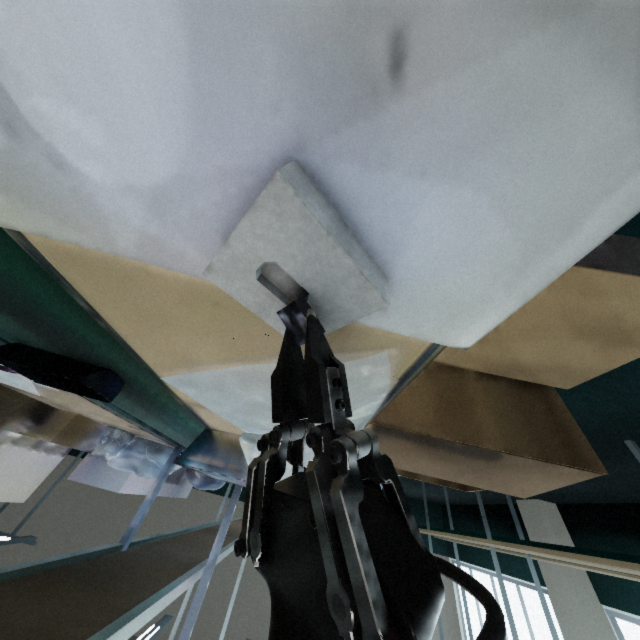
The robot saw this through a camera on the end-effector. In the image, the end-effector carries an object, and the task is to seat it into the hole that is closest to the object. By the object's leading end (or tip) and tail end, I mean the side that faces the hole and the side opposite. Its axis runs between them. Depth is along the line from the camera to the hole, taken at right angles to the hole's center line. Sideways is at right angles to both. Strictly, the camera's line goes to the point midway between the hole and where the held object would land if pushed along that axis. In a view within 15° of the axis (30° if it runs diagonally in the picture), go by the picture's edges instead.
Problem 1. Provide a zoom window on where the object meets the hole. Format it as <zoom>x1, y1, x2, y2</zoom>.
<zoom>210, 230, 390, 410</zoom>
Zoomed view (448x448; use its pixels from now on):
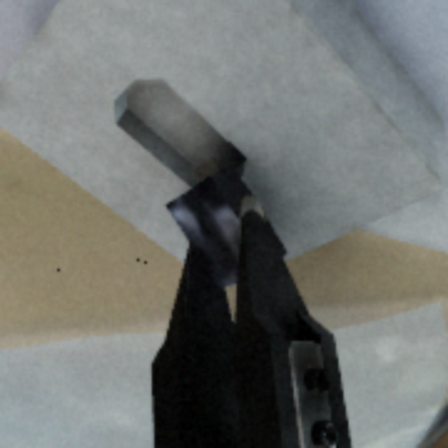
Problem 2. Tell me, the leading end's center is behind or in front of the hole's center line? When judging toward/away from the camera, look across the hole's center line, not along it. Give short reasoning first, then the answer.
Leading end at [243, 215], hole at [180, 140]
Gap along the axis ≈ 6.4 mm
Pushed straight in, it lands at [248, 199]
Its miss has a component of 26.9 px away from the viewer
Scale that way ≈ 2.76 px/mm
Offset = 26.9 / 2.76 = 9.7 mm
Answer: behind
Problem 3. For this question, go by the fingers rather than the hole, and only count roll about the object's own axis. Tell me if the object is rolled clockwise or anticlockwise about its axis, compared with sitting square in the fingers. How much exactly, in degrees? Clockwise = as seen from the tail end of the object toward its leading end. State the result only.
anticlockwise, 1 deg
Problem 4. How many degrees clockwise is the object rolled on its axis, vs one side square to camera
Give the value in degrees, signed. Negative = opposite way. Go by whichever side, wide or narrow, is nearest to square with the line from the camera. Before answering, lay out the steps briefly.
Across its leading end, its midline runs from [232, 197] to [254, 233]
Square to the camera, that would run from [230, 198] to [255, 232]
So it's rolled about 7° clockwise
Answer: 7
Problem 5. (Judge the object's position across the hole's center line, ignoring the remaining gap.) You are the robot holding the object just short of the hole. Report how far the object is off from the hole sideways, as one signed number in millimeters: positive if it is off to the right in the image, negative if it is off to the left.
+22.2 mm
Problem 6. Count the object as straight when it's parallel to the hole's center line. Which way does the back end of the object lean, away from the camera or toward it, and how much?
Toward the camera, 7 degrees.
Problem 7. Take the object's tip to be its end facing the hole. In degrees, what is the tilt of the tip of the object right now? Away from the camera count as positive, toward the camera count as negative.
+7°
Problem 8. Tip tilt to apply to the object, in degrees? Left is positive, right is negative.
+24°
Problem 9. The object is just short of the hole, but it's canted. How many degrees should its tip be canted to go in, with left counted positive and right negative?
+24°
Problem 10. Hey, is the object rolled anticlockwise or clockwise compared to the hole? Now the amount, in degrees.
0 deg
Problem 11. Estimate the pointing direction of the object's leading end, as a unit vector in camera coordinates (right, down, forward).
[0.50, -0.42, 0.76]
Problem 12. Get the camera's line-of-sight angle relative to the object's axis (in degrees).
43 deg
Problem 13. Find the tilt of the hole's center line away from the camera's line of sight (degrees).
42 deg
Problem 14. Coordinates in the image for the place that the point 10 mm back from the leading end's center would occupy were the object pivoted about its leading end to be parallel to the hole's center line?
[234, 243]
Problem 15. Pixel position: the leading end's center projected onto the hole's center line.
[172, 156]
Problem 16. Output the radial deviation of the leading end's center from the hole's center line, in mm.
24.2 mm
